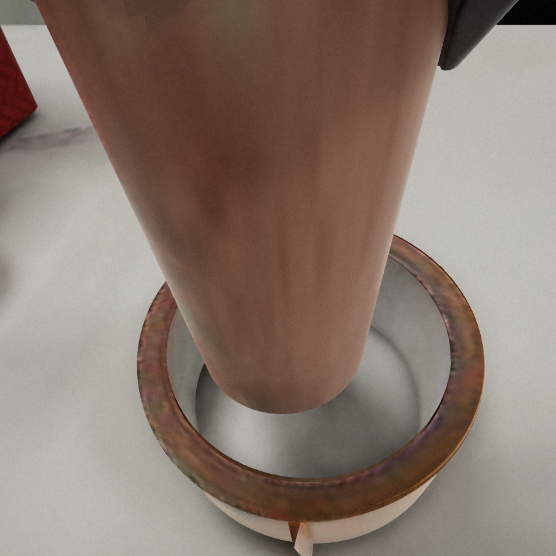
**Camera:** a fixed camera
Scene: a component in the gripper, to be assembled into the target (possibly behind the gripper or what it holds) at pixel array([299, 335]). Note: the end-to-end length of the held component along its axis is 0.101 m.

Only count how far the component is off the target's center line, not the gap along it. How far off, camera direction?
2.5 mm too close to the camera.

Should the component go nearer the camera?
No

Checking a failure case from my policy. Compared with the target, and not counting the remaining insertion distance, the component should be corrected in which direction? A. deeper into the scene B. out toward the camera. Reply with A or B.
A

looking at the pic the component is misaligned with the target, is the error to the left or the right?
to the left

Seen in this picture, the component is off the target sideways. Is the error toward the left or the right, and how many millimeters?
Toward the left, 5.0 mm

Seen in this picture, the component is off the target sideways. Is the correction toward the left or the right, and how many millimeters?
Toward the right, 5.0 mm
